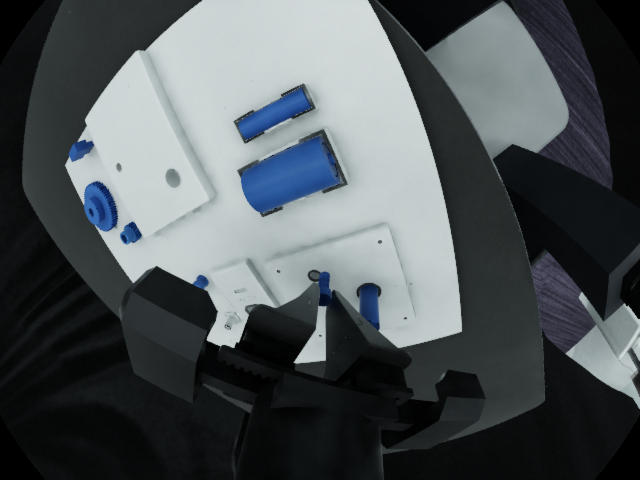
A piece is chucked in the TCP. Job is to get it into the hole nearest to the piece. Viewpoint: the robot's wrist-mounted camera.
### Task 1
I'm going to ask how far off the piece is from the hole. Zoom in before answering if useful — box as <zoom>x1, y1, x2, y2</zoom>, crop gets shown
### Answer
<zoom>280, 230, 380, 330</zoom>
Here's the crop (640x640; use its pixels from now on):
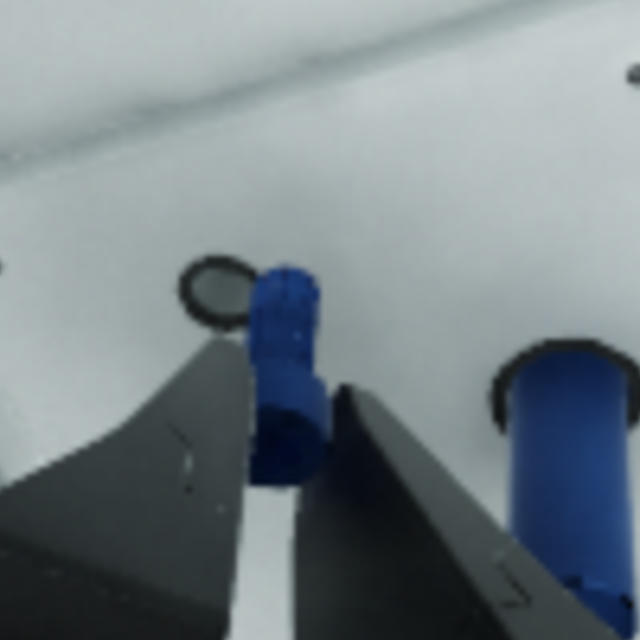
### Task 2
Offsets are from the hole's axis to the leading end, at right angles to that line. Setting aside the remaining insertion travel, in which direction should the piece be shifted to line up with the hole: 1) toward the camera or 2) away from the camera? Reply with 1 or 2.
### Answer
2
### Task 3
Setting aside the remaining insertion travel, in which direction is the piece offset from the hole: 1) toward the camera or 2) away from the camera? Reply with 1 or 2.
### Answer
1
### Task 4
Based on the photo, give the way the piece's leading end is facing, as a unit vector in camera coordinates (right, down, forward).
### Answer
[0.08, -0.49, 0.87]
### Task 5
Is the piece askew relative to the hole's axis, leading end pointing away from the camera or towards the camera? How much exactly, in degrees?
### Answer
away, 1.5 degrees
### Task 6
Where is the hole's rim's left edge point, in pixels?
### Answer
(191, 286)
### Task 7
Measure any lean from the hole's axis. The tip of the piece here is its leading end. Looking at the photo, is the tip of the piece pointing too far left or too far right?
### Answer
It's pointing too far left.
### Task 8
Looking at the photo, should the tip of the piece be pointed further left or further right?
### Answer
It should be pointed further right.
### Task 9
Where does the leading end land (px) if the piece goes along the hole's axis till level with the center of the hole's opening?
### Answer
(297, 238)
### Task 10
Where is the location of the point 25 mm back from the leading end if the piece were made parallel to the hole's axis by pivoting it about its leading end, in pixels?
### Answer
(257, 429)
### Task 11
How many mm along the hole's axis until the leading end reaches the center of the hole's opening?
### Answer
11.0 mm
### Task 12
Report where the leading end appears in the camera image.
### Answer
(286, 291)
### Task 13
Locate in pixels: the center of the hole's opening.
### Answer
(223, 294)
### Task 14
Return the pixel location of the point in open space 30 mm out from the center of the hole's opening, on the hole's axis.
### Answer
(183, 449)
